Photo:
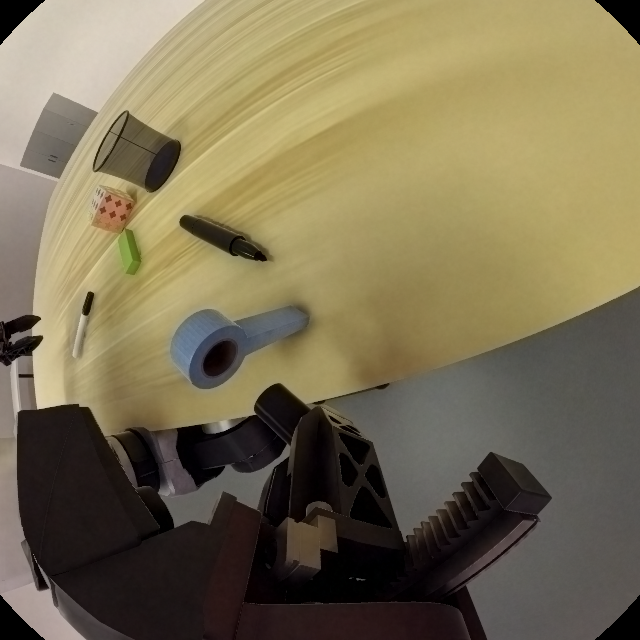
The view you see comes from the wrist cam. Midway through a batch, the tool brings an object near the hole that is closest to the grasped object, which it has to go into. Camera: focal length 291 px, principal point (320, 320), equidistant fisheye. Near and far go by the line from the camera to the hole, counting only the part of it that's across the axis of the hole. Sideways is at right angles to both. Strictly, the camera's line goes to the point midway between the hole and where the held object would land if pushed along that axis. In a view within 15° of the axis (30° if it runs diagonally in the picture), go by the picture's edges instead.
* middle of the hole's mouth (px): (220, 358)
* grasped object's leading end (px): (268, 398)
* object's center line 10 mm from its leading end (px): (283, 412)
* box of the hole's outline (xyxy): [203, 340, 236, 376]
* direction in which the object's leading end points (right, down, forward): [-0.74, -0.50, 0.45]
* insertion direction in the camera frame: [-0.78, -0.45, 0.43]
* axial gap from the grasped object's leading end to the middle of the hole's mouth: 33.8 mm
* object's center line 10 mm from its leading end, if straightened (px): (284, 411)
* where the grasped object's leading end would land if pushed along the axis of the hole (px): (222, 359)
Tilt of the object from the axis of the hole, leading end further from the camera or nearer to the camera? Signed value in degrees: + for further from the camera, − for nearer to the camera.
0
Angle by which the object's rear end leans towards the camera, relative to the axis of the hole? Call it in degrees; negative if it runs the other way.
0
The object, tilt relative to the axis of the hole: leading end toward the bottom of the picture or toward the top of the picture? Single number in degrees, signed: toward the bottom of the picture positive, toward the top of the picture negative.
-4
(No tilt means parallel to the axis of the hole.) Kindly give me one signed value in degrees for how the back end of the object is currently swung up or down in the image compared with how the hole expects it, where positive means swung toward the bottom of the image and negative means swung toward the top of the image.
+4°
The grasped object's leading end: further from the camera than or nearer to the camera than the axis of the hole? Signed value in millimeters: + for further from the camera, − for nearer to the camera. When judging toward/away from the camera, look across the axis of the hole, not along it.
1.7
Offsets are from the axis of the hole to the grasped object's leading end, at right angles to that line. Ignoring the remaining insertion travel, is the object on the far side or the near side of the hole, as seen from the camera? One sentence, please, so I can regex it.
It is on the far side.
